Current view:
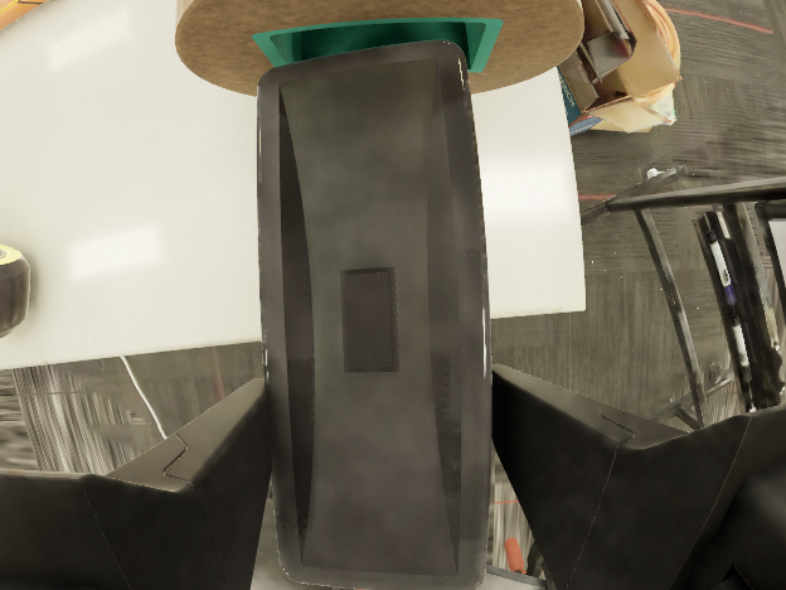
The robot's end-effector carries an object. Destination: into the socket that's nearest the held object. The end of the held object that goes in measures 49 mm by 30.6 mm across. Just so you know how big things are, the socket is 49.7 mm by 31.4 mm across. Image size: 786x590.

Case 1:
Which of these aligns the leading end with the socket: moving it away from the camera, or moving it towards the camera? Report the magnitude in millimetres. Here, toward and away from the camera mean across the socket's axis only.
towards, 1.9 mm
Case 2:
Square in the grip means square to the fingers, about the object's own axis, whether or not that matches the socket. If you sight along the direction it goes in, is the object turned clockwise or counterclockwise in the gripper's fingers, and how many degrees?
Counterclockwise, 16.8 degrees
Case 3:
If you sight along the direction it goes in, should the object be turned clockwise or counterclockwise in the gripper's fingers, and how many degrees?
Clockwise, 16.8 degrees
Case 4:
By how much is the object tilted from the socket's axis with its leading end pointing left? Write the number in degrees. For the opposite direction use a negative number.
0.7
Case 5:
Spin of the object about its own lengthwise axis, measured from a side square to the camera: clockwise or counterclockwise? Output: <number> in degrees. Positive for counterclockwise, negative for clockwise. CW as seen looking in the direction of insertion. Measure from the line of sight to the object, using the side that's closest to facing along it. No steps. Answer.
10.0
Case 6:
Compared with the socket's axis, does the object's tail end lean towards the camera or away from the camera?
towards
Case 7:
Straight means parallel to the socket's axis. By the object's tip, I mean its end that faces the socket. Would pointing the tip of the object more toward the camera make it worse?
No
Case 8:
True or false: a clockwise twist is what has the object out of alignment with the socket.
False
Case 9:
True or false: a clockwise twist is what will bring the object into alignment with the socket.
True
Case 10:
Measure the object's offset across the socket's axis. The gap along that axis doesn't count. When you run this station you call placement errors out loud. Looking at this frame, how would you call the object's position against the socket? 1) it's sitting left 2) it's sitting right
1
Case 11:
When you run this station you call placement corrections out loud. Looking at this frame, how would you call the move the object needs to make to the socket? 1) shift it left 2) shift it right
2
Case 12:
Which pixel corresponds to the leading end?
[370, 77]
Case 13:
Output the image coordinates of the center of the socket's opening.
[381, 50]
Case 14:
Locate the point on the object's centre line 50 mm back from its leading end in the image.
[382, 269]
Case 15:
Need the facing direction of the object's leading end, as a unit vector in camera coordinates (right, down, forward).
[-0.05, -1.00, -0.06]
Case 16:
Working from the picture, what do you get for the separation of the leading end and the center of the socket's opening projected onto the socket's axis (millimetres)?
7.1 mm
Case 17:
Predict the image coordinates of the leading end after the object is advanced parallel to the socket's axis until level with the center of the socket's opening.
[368, 53]
